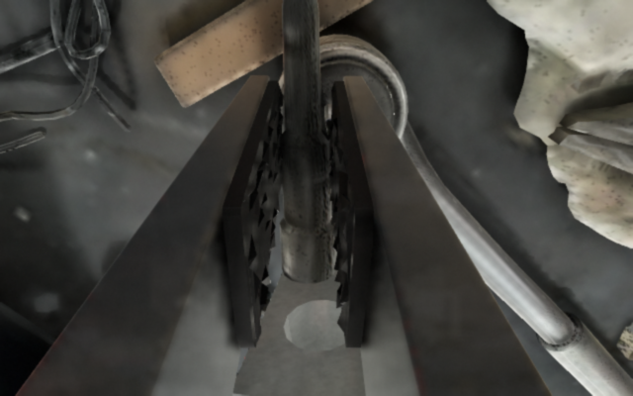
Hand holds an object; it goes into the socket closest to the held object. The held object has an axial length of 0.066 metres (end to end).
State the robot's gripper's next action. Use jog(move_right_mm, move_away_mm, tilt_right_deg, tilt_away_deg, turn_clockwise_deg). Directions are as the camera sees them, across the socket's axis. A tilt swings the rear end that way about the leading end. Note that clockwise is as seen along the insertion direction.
jog(1.3, -5.2, -4, 1, 0)
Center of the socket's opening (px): (320, 323)
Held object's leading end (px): (308, 268)
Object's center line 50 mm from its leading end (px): (302, 64)
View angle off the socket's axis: 46 degrees
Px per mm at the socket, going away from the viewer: 2.8
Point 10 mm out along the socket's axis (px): (317, 293)
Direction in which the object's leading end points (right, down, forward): [0.02, 0.89, 0.46]
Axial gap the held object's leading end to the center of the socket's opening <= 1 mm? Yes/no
No
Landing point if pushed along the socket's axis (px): (313, 310)
